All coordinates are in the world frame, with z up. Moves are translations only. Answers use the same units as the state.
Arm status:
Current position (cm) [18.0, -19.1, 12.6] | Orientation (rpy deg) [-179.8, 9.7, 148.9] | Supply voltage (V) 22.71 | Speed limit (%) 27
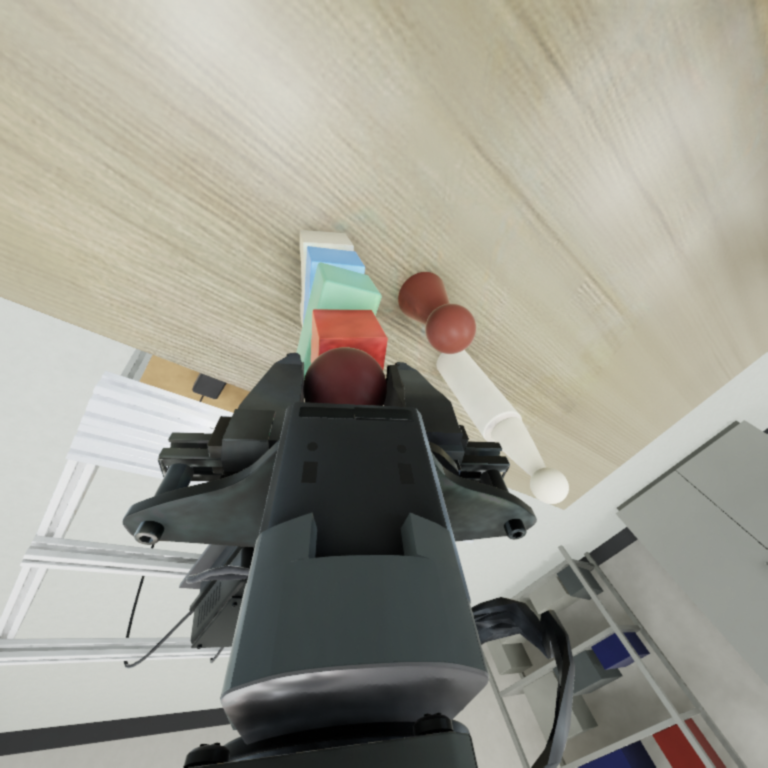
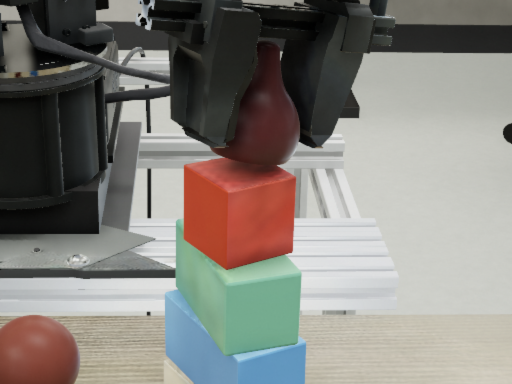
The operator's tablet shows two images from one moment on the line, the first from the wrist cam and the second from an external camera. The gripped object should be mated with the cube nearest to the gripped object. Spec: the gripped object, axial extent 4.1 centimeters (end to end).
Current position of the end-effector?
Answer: [18.0, -19.1, 12.6]
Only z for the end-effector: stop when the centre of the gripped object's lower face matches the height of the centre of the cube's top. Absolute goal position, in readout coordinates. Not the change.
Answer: [18.0, -19.1, 12.1]
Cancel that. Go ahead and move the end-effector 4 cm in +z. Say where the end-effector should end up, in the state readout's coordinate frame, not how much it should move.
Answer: [18.0, -19.1, 16.6]
